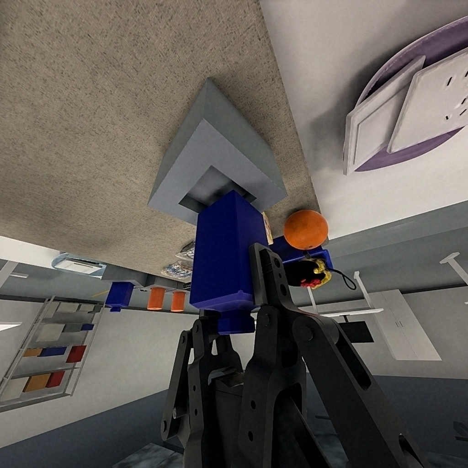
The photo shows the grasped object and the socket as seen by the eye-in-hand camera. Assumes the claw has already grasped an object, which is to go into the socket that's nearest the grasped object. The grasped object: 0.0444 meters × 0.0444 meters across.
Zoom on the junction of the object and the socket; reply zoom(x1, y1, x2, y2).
zoom(120, 80, 410, 370)
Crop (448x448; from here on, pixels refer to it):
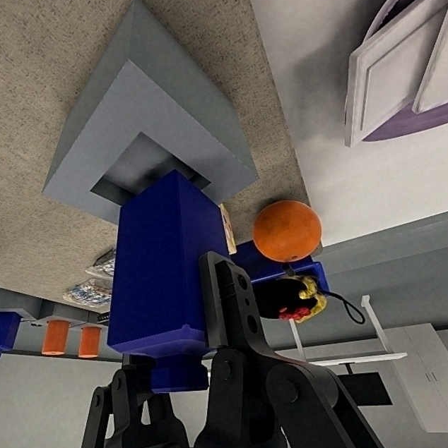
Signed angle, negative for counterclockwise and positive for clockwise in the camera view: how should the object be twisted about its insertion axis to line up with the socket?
-6°
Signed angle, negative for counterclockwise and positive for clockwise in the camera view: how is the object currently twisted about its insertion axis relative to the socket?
6°
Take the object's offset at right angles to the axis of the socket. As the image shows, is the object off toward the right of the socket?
Yes
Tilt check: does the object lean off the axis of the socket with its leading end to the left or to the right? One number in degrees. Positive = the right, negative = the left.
0
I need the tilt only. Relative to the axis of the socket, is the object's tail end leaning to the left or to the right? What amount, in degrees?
0°
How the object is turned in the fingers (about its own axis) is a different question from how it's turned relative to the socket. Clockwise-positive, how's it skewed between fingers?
+6°
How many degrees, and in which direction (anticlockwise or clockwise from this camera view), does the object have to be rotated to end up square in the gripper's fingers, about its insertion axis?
6°, anticlockwise
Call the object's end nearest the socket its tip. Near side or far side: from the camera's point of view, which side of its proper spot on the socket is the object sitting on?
Far side
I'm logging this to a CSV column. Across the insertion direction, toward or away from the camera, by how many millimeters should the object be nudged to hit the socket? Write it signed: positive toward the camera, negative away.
14.4
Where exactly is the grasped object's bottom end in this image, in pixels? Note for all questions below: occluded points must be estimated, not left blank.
[171, 207]
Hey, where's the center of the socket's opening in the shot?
[150, 186]
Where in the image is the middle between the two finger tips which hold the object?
[177, 286]
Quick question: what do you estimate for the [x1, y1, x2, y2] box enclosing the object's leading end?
[119, 166, 221, 235]
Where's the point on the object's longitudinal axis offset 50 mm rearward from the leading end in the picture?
[175, 284]
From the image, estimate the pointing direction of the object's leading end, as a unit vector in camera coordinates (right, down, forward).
[-0.05, -0.84, 0.55]
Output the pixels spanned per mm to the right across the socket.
1.8
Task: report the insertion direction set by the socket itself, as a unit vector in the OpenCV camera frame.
[-0.06, -0.84, 0.54]
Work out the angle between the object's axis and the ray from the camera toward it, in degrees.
50°
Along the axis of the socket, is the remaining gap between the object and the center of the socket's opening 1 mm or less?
no
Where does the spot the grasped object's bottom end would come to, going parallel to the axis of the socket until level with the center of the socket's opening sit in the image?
[171, 202]
